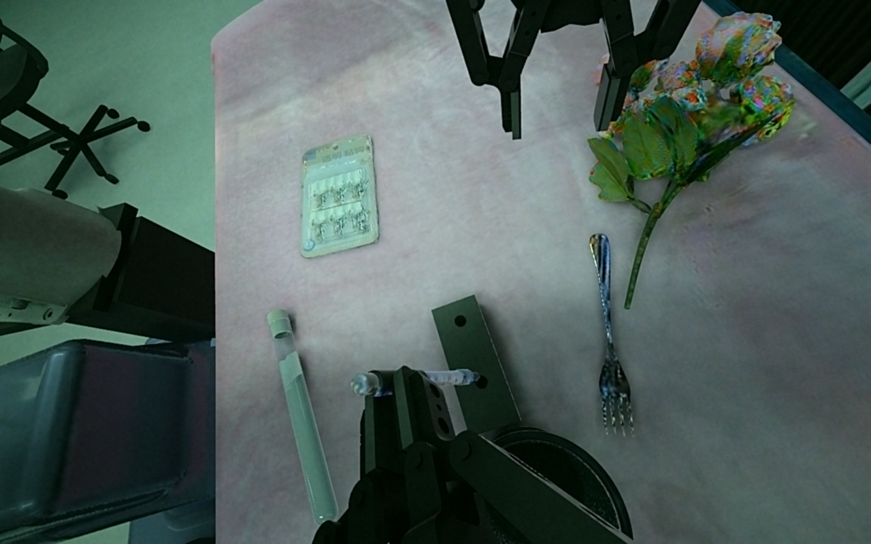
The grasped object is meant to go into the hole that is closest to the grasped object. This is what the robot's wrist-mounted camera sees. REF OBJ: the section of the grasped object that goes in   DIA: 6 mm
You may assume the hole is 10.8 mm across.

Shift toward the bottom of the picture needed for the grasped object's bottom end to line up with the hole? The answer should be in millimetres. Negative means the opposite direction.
2.4

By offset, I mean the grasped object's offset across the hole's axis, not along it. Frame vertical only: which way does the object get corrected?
Toward the bottom

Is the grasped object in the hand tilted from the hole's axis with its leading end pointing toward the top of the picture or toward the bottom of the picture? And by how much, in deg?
5° up

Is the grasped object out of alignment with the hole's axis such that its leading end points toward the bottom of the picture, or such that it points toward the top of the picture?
up

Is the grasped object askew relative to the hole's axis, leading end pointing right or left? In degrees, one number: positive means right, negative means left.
13

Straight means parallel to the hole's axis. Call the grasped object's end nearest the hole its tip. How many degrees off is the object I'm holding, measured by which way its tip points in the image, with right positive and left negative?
13°

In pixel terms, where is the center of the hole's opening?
(481, 381)

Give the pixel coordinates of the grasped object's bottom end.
(476, 376)

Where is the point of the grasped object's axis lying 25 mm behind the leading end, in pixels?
(464, 377)

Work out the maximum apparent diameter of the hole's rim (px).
14

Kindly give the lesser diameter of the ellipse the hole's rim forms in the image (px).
13

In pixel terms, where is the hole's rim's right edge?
(487, 381)

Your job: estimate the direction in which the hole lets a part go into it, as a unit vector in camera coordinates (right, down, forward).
[0.23, 0.36, 0.90]

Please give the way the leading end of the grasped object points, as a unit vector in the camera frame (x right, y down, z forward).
[0.44, 0.25, 0.86]

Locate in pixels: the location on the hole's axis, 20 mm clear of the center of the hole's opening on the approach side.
(478, 380)

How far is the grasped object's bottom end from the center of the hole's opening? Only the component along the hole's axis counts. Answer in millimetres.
Can't tell exactly when looking along the axis: about 24 to 54 mm. A side view would help.

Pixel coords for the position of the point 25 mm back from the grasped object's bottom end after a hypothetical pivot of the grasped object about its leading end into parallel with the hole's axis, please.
(471, 373)

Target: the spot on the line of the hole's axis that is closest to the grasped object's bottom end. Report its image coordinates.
(476, 379)

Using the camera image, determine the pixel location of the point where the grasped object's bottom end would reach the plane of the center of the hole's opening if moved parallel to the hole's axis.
(480, 378)
